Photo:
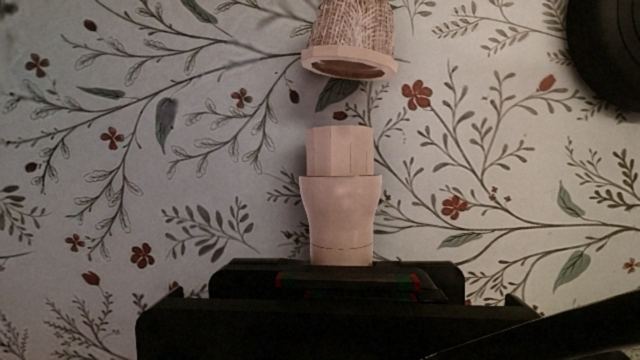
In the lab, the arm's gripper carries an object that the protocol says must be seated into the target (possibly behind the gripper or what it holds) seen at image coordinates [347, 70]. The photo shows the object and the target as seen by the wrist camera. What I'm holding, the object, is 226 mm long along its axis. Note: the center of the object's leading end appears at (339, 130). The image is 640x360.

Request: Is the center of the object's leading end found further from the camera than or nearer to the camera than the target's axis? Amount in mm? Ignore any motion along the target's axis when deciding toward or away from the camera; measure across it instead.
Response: Can't tell exactly from this view: probably between 3 mm nearer and 7 mm further. A closer look or another angle would help.
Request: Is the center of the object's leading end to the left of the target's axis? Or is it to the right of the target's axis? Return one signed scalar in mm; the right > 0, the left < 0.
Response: 0
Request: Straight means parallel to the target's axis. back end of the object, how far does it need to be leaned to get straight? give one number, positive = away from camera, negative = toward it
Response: +6.8°
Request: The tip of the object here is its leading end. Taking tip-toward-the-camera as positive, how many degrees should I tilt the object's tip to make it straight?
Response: 6.8 degrees
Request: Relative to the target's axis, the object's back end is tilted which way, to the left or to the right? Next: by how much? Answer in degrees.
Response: right, 9.0°
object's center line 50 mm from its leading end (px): (340, 220)
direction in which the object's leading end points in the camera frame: [-0.02, -1.00, -0.04]
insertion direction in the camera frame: [0.13, -0.98, -0.16]
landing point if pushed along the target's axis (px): (347, 69)
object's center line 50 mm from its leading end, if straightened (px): (327, 217)
